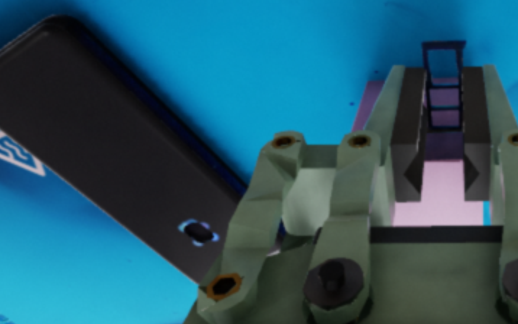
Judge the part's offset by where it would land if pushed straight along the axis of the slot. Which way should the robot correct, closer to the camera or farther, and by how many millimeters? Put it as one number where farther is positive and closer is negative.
+2 mm
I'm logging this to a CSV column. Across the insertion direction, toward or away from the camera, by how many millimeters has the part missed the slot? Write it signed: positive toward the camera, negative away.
2
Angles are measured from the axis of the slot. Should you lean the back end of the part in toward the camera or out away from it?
away
